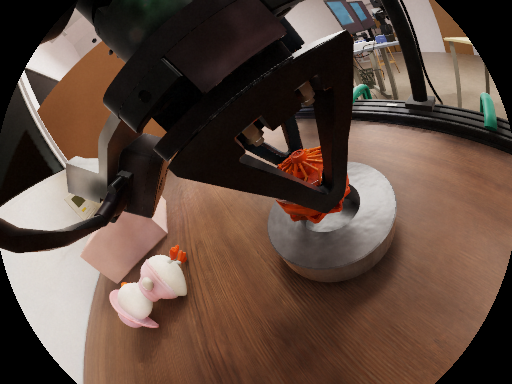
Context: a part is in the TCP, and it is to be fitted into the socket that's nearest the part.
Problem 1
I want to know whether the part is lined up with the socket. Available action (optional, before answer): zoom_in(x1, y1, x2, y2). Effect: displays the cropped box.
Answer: zoom_in(230, 100, 400, 270)
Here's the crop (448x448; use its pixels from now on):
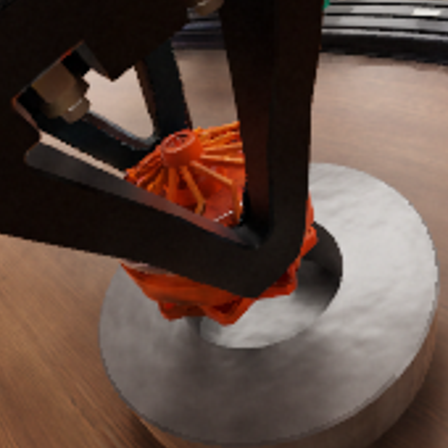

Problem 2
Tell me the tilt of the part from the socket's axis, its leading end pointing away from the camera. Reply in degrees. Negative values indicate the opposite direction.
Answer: -0.6

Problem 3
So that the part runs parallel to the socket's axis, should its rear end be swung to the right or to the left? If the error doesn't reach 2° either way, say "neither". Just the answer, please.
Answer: neither

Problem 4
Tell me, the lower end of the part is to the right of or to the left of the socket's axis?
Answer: left

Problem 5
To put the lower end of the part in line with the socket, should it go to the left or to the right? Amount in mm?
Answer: 6.3 mm right

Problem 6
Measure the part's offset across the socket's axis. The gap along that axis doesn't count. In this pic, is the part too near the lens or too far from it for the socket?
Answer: Too near

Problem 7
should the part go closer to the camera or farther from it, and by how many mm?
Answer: farther from the camera, 7.0 mm
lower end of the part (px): [225, 253]
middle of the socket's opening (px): [257, 273]
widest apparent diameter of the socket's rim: 172 px
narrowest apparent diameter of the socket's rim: 125 px
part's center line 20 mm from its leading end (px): [201, 195]
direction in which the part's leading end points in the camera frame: [0.48, 0.71, 0.52]
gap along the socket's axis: 19.3 mm
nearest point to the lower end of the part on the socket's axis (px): [240, 228]
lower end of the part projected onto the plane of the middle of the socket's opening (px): [244, 297]
